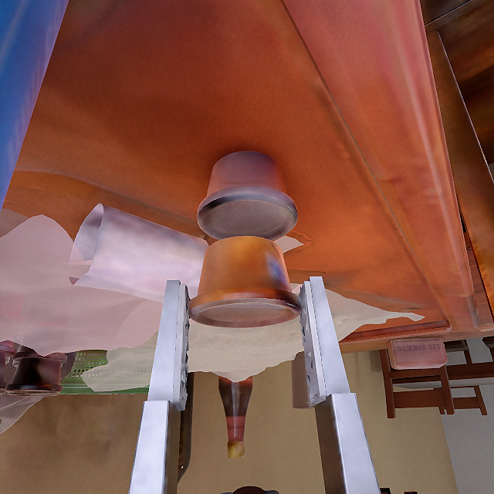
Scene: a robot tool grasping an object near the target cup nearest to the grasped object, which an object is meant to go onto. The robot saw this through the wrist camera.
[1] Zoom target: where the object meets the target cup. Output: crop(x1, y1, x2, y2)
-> crop(130, 130, 350, 350)
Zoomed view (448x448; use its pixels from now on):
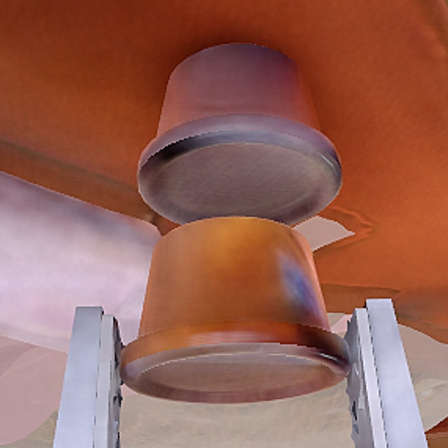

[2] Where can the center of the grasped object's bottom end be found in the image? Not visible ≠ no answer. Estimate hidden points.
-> [231, 248]

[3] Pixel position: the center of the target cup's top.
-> [240, 191]

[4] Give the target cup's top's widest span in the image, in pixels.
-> 206 px

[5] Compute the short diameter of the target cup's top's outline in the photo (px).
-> 101 px

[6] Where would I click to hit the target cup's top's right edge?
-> [342, 189]

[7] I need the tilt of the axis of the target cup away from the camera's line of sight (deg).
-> 61 degrees

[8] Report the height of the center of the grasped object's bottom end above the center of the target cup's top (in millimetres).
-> 12.9 mm

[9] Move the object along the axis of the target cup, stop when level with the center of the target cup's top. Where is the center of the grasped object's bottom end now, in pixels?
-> [230, 190]
